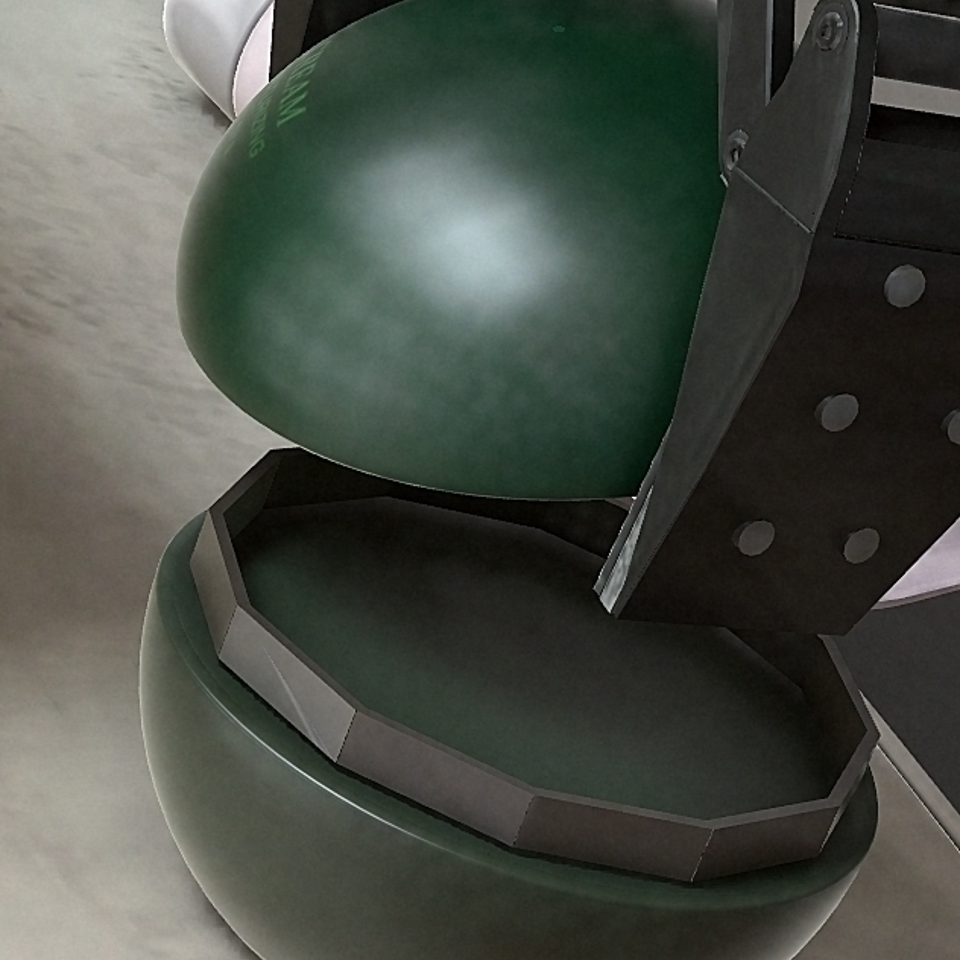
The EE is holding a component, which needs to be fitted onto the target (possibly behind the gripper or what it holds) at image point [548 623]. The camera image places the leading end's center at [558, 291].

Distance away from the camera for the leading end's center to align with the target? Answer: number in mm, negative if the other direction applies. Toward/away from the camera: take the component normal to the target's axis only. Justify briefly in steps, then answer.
Leading end at [558, 291], target at [548, 623]
Gap along the axis ≈ 25.8 mm
Pushed straight on, it lands at [473, 511]
Its miss has a component of 75.7 px away from the camera
Scale that way ≈ 4.25 px/mm
Offset = 75.7 / 4.25 = 17.8 mm
=> -17.8
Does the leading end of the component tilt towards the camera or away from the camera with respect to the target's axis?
away
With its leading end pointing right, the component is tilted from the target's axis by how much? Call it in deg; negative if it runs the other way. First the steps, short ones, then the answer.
Leading end at [558, 291]
20 mm back along its center line: [558, 115]
If it were straight, that would be at [627, 113]
The difference has a component of 62.9 px left
At about 10.33 px/mm, that's 62.9 / 10.33 = 6.1 mm
Its upper end leans asin(6.1 / 20) = 18° that way, so its leading end points right
=> 18
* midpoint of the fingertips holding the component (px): [509, 502]
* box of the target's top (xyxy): [209, 439, 877, 826]
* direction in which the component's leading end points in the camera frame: [0.00, 0.79, 0.61]
